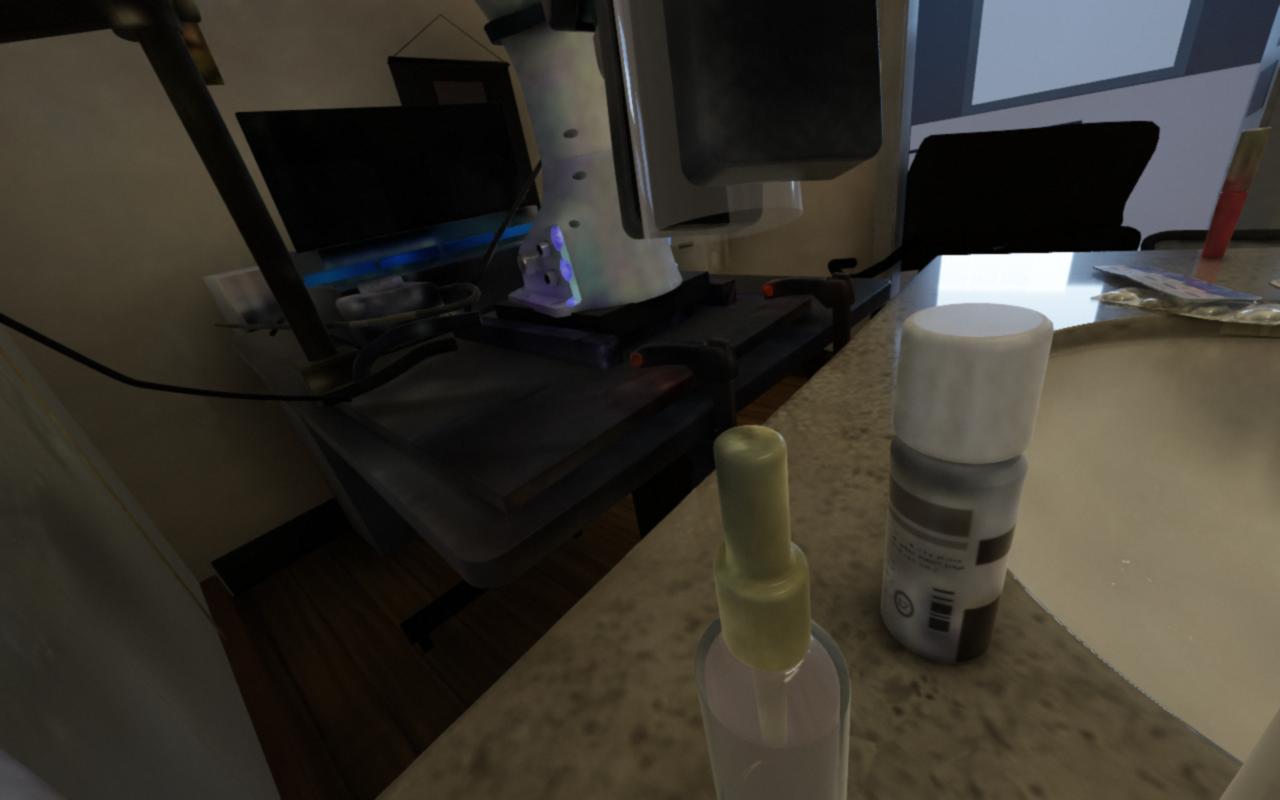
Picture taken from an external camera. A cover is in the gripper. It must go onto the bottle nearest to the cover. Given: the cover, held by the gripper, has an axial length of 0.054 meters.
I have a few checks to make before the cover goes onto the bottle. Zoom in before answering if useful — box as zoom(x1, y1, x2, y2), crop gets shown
zoom(490, 30, 980, 520)
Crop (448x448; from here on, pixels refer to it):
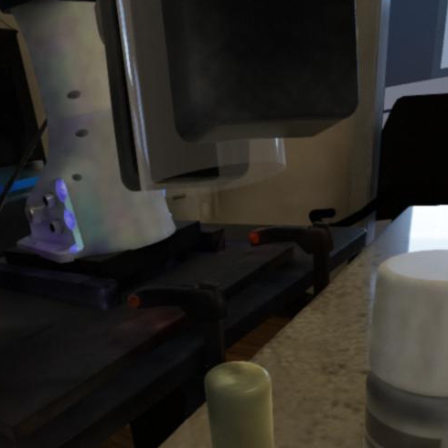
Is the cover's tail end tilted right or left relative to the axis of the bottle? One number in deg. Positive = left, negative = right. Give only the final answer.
1
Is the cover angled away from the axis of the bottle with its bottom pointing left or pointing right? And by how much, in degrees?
1° right
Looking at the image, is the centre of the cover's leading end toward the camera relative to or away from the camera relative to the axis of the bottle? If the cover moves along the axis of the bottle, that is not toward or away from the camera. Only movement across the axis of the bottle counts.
toward
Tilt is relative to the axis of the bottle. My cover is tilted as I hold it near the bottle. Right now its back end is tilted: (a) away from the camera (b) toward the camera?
a
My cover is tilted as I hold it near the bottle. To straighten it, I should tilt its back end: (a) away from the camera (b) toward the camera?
b
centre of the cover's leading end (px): (211, 182)
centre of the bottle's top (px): (236, 375)
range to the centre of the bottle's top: 8.2 cm
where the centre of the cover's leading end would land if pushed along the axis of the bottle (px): (228, 378)
